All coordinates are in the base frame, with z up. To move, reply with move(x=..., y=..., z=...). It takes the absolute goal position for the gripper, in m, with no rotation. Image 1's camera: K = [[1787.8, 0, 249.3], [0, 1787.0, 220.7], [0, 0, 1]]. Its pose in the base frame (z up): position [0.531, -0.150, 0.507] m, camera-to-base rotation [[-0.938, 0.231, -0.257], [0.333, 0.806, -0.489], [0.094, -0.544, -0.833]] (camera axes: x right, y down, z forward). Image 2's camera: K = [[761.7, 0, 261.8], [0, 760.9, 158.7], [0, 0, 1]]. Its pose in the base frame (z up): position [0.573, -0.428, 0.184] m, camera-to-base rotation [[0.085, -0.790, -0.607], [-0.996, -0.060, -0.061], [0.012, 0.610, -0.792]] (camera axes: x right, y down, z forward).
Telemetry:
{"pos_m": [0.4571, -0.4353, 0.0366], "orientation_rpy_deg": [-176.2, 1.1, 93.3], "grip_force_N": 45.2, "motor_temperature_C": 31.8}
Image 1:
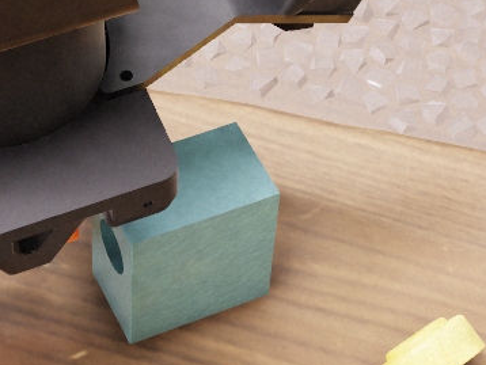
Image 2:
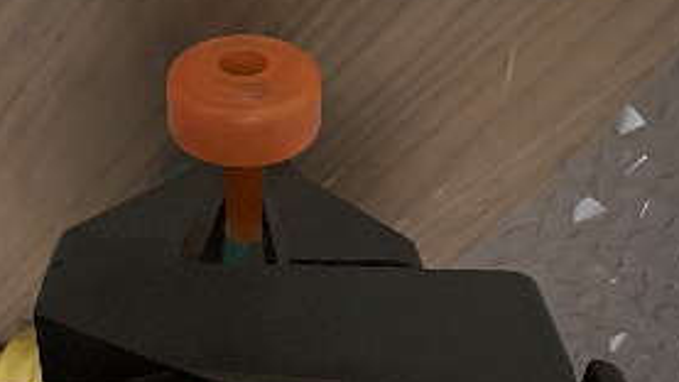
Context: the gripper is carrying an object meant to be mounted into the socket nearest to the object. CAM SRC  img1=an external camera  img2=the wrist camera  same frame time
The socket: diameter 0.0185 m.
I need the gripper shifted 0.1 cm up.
move(x=0.4571, y=-0.4353, z=0.0376)
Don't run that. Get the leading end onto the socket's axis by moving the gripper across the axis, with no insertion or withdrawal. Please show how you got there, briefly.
Now at [0.4571, -0.4353, 0.0366]
Move by [-0.0009, 0.0085, -0.0059]
x: 0.4571 - 0.0009 = 0.4562
y: -0.4353 + 0.0085 = -0.4268
z: 0.0366 - 0.0059 = 0.0307
=> move(x=0.4562, y=-0.4268, z=0.0307)
